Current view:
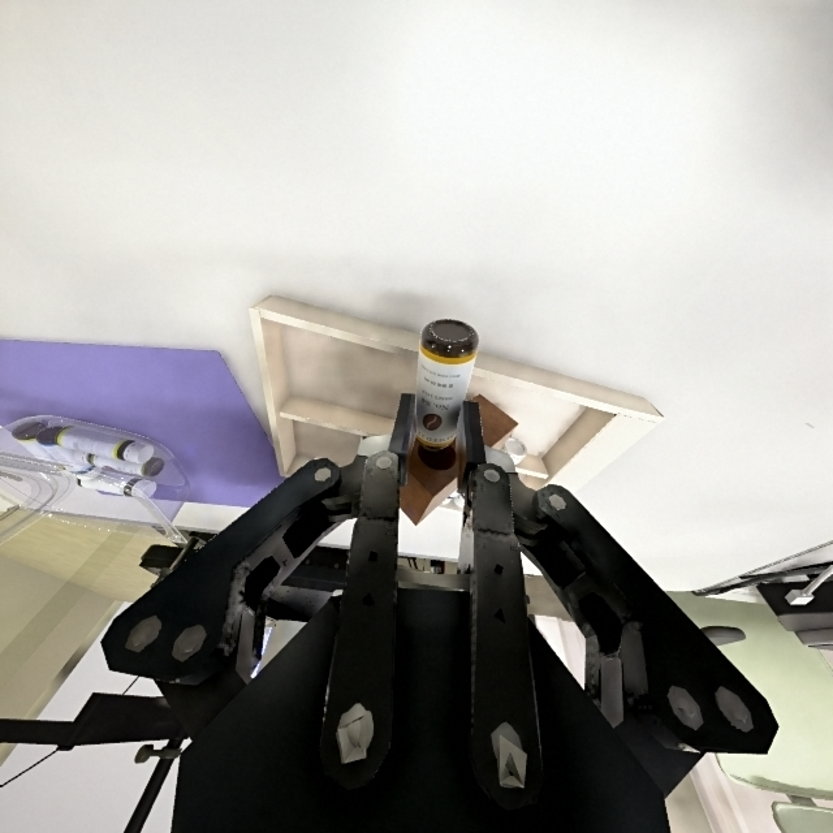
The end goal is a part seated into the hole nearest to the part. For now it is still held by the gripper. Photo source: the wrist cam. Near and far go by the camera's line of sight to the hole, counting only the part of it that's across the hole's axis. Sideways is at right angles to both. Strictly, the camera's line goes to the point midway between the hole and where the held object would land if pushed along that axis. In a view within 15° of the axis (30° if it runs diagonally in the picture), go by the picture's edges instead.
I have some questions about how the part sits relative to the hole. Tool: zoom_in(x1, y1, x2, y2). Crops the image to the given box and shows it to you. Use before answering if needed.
zoom_in(340, 270, 560, 490)
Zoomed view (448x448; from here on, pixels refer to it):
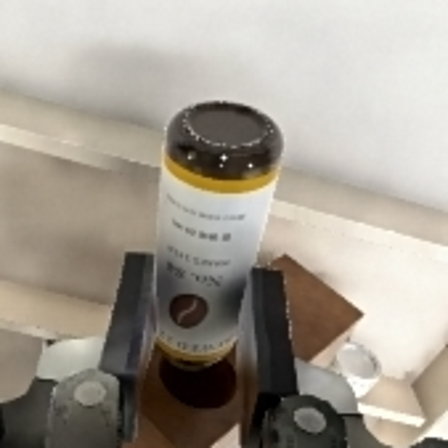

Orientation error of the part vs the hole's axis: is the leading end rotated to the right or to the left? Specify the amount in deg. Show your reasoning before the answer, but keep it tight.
Leading end at (190, 347)
50 mm back along its center line: (213, 204)
If it were straight, that would be at (256, 204)
The difference has a component of 37.6 px to the left
At about 4.57 px/mm, that's 37.6 / 4.57 = 8.2 mm
Its back end leans asin(8.2 / 50) = 9° that way, so its leading end points to the right
Final answer: Right, 9 degrees

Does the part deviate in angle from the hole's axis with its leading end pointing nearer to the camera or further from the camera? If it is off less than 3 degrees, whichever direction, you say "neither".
Further

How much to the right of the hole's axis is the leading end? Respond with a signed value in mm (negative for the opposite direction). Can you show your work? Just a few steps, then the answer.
Leading end at (190, 347), hole at (198, 373)
Gap along the axis ≈ 8.8 mm
Pushed straight in, it lands at (181, 366)
Its miss has a component of 18.6 px to the left
Scale that way ≈ 3.43 px/mm
Offset = 18.6 / 3.43 = 5.4 mm
Final answer: -5.4

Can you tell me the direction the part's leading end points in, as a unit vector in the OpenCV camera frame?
[-0.06, 0.68, 0.73]

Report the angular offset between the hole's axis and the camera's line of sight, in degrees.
42 degrees
